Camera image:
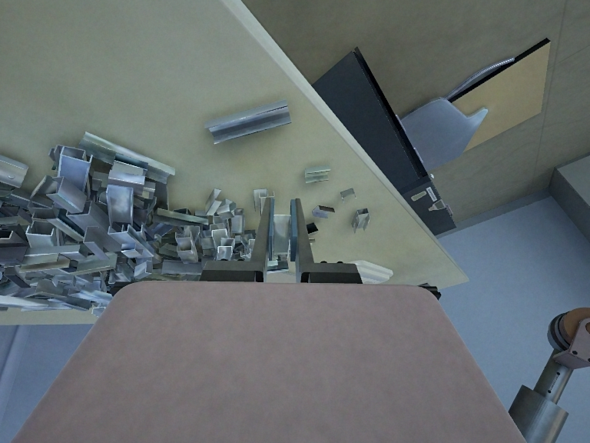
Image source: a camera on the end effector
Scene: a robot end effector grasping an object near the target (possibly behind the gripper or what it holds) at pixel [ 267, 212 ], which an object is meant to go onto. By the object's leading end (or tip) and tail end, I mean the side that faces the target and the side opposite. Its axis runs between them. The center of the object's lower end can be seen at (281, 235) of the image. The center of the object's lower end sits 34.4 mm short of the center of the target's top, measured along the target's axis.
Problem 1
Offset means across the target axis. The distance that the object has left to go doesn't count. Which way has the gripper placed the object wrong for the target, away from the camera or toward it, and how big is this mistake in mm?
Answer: Toward the camera, 20.8 mm.
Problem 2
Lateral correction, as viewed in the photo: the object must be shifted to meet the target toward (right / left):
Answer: Left
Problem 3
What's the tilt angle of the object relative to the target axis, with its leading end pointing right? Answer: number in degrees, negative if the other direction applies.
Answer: +9
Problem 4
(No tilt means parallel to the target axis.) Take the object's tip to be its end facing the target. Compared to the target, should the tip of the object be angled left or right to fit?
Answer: Left.
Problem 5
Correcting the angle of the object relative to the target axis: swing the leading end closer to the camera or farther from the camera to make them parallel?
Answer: closer
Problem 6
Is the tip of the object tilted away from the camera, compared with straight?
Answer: Yes
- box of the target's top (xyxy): [259, 196, 274, 226]
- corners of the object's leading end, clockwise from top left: (273, 214), (291, 215), (288, 251), (273, 251)
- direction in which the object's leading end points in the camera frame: [-0.01, -0.80, 0.60]
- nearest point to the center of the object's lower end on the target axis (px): (272, 247)
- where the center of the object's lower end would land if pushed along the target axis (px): (275, 198)
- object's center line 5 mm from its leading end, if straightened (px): (282, 240)
